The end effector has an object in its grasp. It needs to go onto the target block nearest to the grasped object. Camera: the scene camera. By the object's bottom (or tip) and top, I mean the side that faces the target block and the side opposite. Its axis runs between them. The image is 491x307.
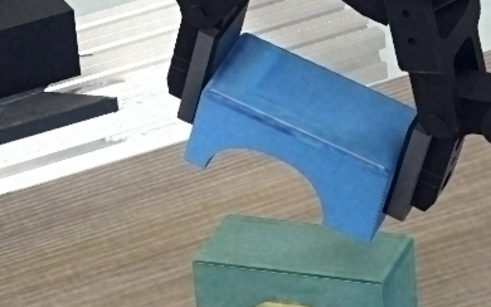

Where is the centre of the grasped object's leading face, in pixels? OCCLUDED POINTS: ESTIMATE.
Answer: (295, 170)

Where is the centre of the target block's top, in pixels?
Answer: (302, 247)

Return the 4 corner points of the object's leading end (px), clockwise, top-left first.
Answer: (224, 98), (407, 181), (368, 245), (182, 159)

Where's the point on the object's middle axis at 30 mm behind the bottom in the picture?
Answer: (314, 101)

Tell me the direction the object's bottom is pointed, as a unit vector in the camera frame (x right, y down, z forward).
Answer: [-0.17, 0.67, 0.72]

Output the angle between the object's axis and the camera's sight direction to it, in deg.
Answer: 44 degrees

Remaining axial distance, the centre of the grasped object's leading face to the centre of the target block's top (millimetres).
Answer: 26.8 mm

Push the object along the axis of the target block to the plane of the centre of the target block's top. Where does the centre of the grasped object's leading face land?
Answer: (301, 247)

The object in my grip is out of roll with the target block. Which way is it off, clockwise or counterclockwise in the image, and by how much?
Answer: Clockwise, by 4°.

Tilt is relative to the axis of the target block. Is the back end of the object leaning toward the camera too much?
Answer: Yes

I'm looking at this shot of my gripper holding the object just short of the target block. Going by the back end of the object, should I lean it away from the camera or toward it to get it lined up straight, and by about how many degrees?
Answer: Away from the camera, 18°

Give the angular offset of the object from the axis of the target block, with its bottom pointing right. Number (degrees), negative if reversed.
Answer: -14

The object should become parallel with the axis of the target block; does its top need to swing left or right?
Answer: Left

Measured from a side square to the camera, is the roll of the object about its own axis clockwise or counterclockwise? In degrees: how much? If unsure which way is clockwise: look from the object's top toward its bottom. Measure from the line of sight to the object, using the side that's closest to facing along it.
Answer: Clockwise, 13 degrees
